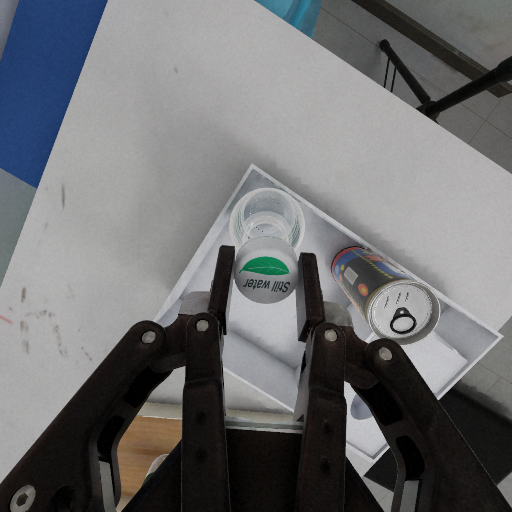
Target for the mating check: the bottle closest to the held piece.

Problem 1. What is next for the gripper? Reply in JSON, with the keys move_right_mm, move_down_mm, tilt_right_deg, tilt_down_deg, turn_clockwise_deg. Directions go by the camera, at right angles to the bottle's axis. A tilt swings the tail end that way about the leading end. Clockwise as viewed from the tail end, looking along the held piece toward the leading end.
{"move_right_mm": -0.7, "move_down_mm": -9.6, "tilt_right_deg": -1, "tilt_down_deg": -11, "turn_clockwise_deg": 0}
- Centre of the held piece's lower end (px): [266, 263]
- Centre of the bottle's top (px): [265, 243]
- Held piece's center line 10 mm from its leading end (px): [266, 271]
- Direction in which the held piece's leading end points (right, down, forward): [0.03, -0.42, 0.91]
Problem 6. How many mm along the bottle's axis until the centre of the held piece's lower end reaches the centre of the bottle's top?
Can't tell exactly when looking along the axis: about 0 to 11 mm. A side view would help.
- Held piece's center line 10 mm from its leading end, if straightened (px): [265, 268]
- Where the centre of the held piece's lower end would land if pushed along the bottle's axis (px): [266, 260]
